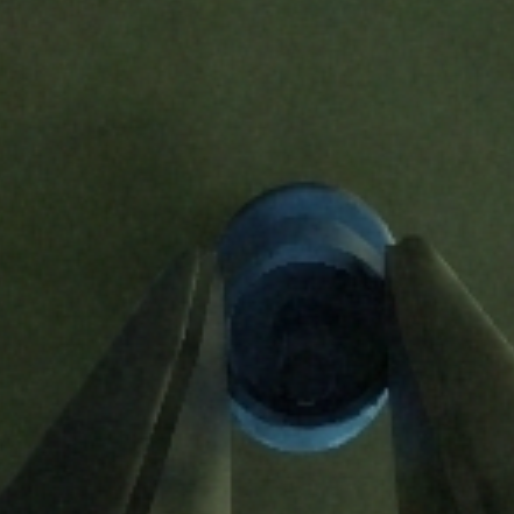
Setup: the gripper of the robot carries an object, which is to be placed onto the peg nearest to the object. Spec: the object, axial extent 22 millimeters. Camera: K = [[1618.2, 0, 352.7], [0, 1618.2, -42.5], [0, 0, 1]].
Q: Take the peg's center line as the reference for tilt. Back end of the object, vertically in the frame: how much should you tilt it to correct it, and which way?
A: 13°, up
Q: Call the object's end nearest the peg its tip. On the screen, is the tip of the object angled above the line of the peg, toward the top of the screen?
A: Yes
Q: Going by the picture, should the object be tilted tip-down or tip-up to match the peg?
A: tip-down
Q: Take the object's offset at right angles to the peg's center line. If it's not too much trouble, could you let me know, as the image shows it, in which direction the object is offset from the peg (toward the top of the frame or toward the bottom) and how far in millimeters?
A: Toward the top of the frame, 9 mm
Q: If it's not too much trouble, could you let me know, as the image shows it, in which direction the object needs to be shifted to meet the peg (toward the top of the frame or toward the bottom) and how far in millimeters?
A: Toward the bottom of the frame, 9 mm
